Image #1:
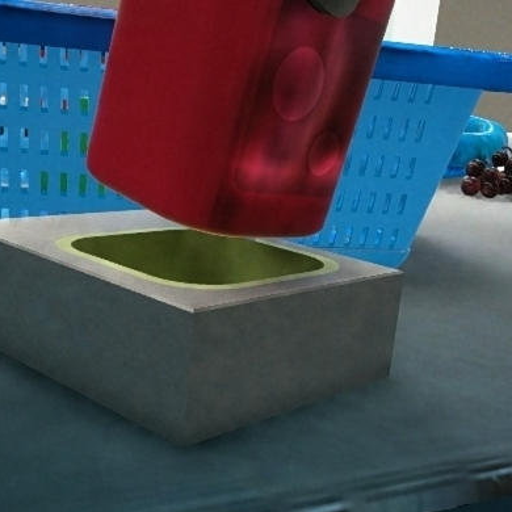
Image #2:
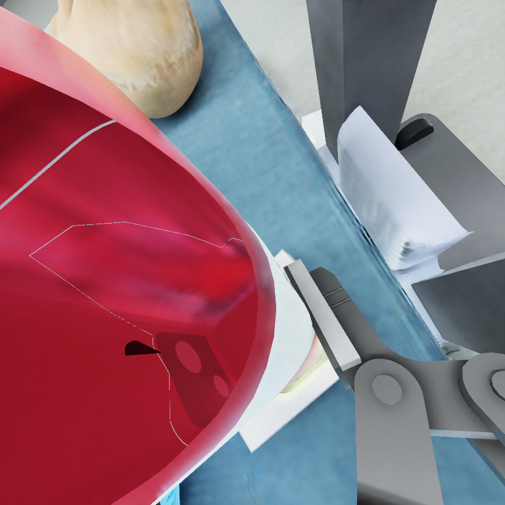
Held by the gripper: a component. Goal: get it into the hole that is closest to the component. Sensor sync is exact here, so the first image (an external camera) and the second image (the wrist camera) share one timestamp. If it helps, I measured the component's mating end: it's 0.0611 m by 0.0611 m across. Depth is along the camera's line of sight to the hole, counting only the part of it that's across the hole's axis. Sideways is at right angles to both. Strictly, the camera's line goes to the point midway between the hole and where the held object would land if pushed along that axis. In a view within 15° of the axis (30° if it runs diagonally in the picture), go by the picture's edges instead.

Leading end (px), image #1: (203, 206)
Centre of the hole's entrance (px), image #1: (198, 253)
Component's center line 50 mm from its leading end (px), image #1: (247, 38)
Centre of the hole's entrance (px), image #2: (278, 334)
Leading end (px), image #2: (265, 335)
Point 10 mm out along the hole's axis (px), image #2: (274, 336)
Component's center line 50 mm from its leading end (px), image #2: (238, 331)
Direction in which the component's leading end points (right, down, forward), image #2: [0.31, 0.37, 0.88]
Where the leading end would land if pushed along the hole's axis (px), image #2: (271, 333)
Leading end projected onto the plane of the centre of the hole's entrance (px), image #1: (200, 249)

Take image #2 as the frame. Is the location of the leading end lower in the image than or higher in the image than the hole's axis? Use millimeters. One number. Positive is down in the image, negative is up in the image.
-2.5

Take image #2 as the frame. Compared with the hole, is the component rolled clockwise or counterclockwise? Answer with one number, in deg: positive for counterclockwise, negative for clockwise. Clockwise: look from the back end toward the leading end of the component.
0

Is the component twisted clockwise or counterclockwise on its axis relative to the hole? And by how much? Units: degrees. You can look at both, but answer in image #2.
0 deg

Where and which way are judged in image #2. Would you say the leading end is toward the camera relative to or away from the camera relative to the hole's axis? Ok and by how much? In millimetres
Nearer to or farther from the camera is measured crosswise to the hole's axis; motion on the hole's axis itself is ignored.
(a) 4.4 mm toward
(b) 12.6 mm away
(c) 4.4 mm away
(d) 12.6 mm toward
c

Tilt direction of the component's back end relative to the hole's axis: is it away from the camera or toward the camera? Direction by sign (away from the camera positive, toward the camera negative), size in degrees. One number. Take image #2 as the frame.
-8

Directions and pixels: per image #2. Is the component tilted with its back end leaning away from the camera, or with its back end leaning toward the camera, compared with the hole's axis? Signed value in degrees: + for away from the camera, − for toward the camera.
-8
